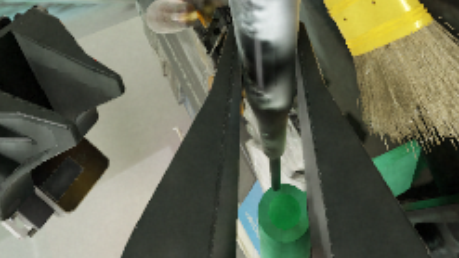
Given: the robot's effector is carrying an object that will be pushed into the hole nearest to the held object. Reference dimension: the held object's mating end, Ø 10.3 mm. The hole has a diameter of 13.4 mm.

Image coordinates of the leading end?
[276, 185]
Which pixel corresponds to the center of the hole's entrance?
[284, 211]
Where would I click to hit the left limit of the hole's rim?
[268, 211]
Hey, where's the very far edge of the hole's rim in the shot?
[284, 193]
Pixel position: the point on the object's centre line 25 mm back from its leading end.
[273, 144]
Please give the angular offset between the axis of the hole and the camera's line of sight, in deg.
25°
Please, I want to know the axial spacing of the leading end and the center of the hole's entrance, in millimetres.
3.8 mm
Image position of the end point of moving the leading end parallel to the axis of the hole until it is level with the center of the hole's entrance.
[276, 190]
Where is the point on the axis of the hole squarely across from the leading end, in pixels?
[284, 206]
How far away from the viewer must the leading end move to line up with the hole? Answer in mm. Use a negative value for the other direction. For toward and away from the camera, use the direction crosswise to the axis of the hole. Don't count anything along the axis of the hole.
-7.9
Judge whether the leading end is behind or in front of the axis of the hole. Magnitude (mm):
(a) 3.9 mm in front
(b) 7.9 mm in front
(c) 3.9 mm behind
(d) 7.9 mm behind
d
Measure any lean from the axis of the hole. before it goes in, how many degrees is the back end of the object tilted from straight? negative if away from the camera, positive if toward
-5°
